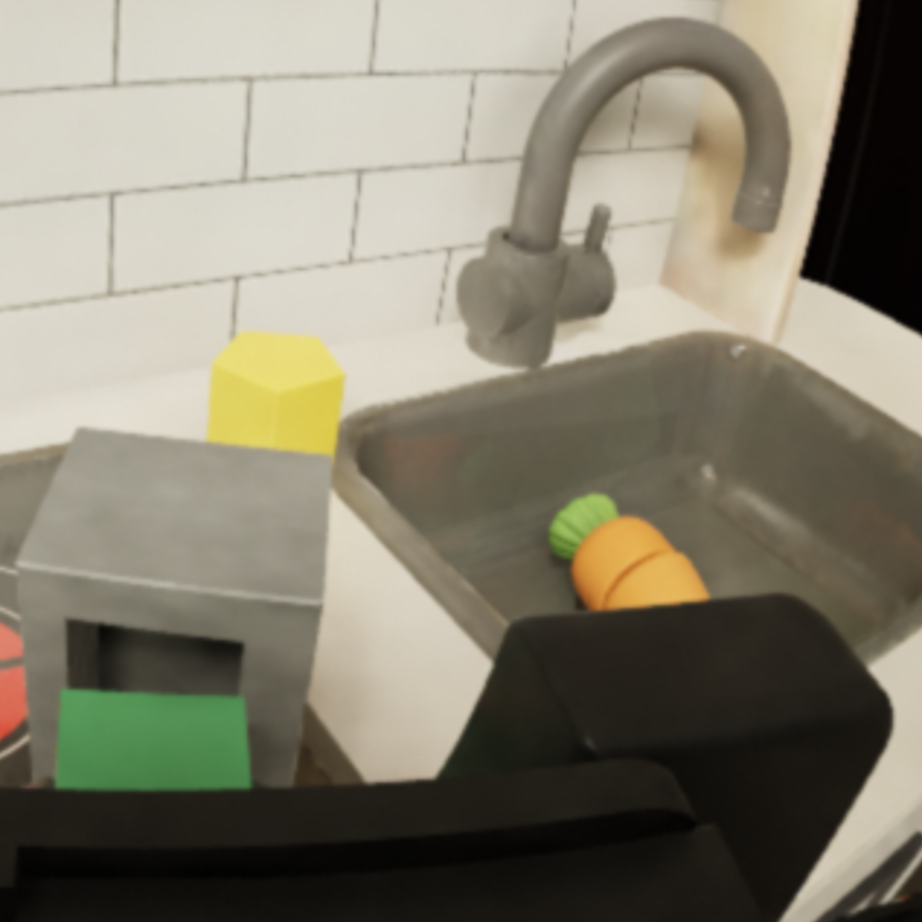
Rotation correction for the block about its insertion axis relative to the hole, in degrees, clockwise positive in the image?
-6
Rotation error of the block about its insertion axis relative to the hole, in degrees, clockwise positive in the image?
+6
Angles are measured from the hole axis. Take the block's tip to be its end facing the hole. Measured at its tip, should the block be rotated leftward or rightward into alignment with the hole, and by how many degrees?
Rightward, 12°
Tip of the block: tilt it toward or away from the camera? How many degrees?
Away, 11°
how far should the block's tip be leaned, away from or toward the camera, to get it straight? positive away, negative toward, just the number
+11°
